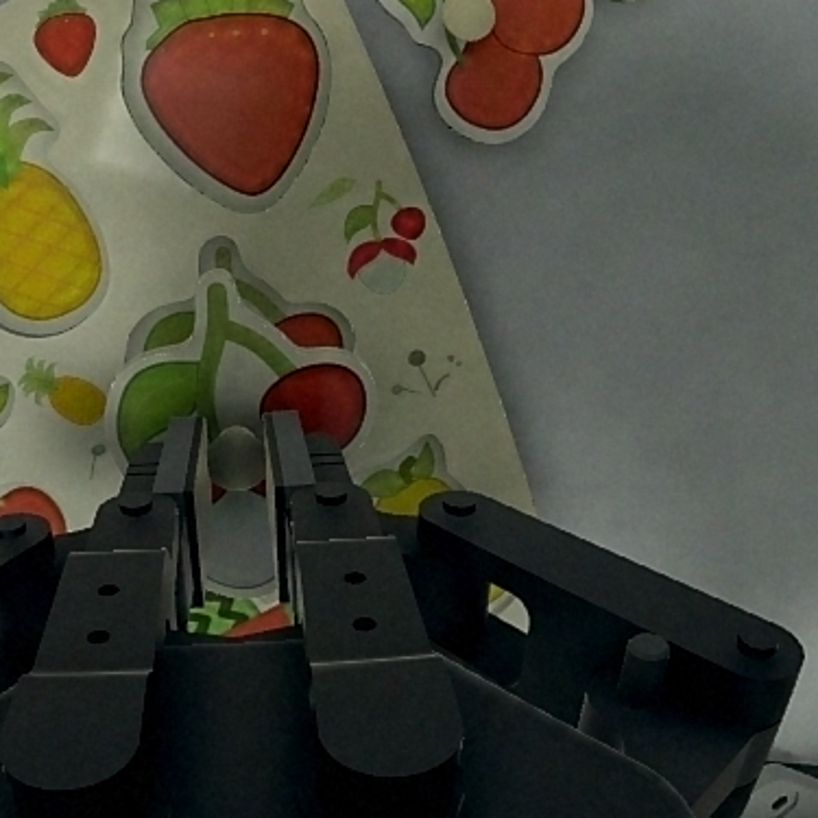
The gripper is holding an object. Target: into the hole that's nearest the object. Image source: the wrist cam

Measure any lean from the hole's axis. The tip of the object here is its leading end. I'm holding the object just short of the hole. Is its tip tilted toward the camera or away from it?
Toward the camera.
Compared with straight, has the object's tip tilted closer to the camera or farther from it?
Closer to the camera.
